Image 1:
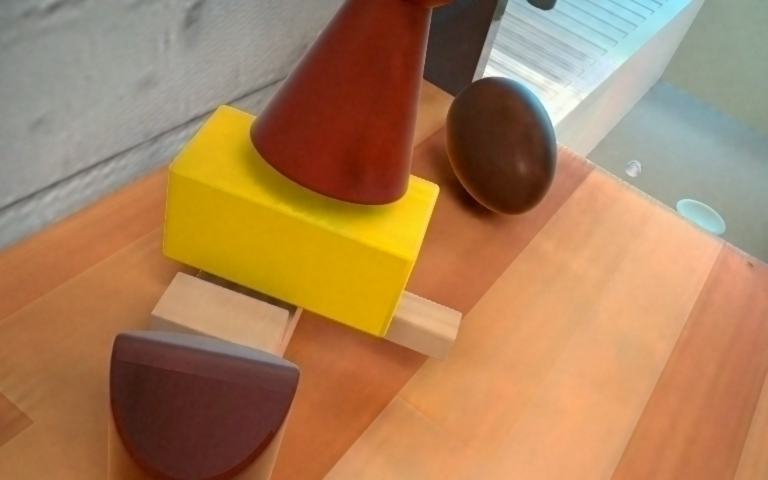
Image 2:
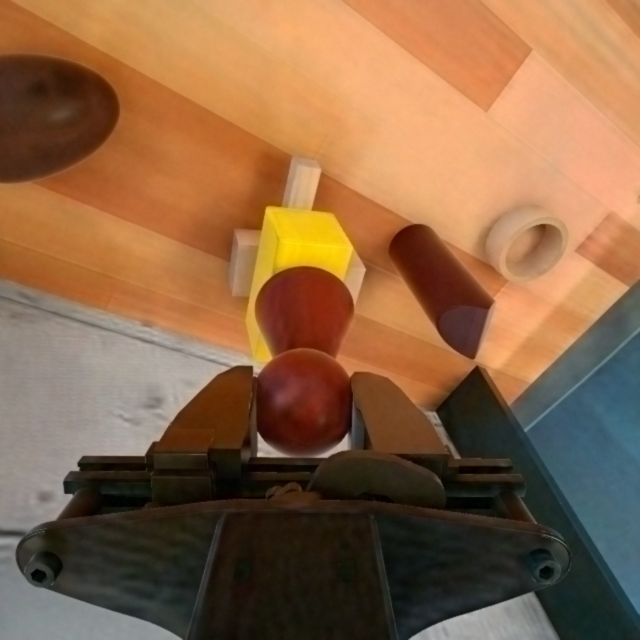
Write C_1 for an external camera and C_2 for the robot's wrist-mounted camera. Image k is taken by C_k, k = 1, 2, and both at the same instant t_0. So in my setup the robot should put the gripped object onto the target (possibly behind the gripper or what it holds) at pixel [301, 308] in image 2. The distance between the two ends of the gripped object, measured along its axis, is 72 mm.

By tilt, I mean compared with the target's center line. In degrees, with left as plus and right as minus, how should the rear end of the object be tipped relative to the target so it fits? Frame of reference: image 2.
-10°
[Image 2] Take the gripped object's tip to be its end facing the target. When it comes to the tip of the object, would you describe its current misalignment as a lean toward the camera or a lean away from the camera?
Away
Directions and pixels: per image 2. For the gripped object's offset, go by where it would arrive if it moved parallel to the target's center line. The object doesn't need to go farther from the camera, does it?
Yes, it does.
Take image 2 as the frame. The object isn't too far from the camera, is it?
No, it isn't.
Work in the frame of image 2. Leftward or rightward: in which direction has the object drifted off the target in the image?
Rightward
